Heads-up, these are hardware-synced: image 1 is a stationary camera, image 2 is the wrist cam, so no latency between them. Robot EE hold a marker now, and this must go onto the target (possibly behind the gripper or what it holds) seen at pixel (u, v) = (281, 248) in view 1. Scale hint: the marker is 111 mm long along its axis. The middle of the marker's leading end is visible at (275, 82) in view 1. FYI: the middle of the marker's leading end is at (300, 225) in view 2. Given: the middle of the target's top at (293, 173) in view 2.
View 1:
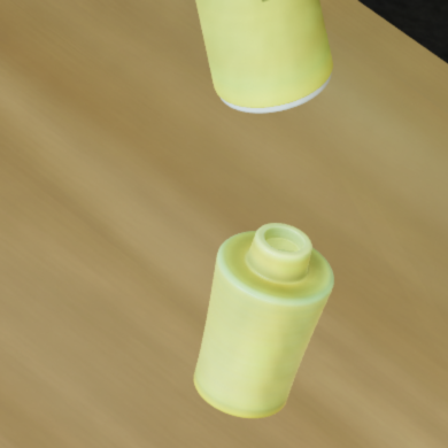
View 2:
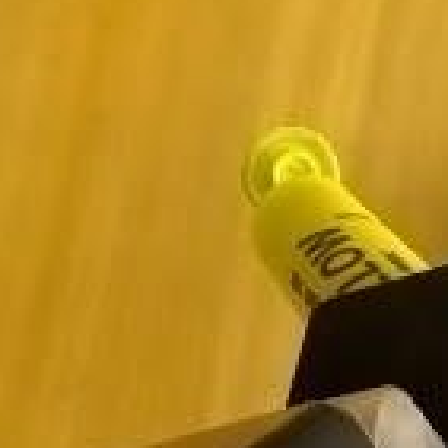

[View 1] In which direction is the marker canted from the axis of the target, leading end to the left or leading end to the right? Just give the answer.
right
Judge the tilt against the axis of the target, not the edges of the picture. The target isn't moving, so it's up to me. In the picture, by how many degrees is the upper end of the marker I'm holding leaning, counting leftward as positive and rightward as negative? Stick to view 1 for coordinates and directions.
23.8°
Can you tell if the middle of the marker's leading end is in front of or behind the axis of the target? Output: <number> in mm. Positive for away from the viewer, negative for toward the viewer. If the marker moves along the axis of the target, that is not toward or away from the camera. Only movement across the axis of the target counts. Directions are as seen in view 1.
6
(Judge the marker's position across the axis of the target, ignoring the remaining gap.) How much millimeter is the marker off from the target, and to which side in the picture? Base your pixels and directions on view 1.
8 mm to the left
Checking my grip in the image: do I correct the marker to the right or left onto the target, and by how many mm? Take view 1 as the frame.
Right, 8 mm
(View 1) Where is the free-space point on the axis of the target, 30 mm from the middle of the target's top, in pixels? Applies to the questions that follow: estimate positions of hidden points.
(329, 88)
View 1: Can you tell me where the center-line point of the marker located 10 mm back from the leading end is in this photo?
(263, 26)
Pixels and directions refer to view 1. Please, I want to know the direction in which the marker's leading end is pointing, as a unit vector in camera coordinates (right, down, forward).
[0.20, 0.80, 0.57]
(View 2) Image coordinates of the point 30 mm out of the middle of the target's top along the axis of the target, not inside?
(315, 164)
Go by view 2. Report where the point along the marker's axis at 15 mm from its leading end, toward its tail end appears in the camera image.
(332, 260)
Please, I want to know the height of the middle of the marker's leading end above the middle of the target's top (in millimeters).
25
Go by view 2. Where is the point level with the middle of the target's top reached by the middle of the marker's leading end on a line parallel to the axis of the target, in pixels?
(283, 225)
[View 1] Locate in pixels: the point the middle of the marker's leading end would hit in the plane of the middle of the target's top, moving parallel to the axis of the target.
(237, 214)
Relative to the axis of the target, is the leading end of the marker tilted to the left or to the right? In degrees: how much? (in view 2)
12.5 deg left
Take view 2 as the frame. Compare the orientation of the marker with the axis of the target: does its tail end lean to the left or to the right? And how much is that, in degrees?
12.5 deg right
